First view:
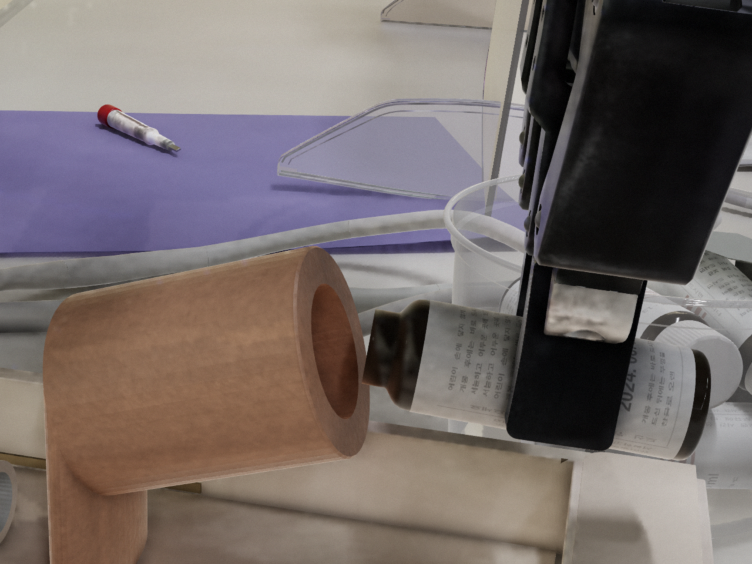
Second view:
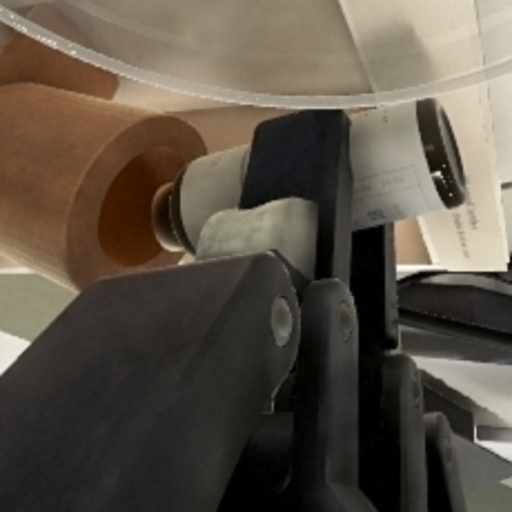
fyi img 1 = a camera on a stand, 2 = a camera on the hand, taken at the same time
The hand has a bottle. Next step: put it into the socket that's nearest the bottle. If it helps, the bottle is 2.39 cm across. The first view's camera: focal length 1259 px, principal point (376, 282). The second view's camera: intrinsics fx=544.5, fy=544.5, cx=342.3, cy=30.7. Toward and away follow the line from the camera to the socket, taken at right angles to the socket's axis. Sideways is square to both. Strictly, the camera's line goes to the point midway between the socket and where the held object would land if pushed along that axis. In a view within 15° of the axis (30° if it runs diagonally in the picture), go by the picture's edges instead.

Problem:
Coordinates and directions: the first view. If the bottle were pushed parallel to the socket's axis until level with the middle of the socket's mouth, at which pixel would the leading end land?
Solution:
(334, 352)

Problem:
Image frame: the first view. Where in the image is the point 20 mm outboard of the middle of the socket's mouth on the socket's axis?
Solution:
(425, 335)

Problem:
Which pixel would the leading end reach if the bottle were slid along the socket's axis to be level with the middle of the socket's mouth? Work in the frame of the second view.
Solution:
(150, 209)

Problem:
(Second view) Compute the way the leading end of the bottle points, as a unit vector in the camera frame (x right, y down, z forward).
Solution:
[-0.92, 0.30, 0.26]

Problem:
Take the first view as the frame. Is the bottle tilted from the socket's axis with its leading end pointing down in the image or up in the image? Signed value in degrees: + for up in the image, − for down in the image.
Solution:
20

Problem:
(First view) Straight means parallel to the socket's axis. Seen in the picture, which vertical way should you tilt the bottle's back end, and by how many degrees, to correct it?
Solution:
Up, 20°

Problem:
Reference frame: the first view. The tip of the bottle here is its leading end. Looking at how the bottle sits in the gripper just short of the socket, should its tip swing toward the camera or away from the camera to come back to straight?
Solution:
Its tip should swing 16° away from the camera.

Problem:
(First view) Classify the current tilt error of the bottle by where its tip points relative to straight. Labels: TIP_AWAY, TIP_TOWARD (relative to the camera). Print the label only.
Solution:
TIP_TOWARD

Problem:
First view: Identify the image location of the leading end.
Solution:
(368, 346)

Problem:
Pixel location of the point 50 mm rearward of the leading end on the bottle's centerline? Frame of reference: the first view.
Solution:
(602, 389)

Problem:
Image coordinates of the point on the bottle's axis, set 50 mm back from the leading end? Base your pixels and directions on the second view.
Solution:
(363, 169)

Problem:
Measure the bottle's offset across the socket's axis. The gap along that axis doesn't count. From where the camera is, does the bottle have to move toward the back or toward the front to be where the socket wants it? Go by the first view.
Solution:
back

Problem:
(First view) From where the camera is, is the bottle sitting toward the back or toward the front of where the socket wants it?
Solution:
front

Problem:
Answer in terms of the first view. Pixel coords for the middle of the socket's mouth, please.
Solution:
(335, 351)

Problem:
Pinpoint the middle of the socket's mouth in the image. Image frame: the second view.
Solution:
(148, 206)

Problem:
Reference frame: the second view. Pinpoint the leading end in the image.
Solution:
(172, 216)

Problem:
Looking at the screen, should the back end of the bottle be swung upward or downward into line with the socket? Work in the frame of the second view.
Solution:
downward

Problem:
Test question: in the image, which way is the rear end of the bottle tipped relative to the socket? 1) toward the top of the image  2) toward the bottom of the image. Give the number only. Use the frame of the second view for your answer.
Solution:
1
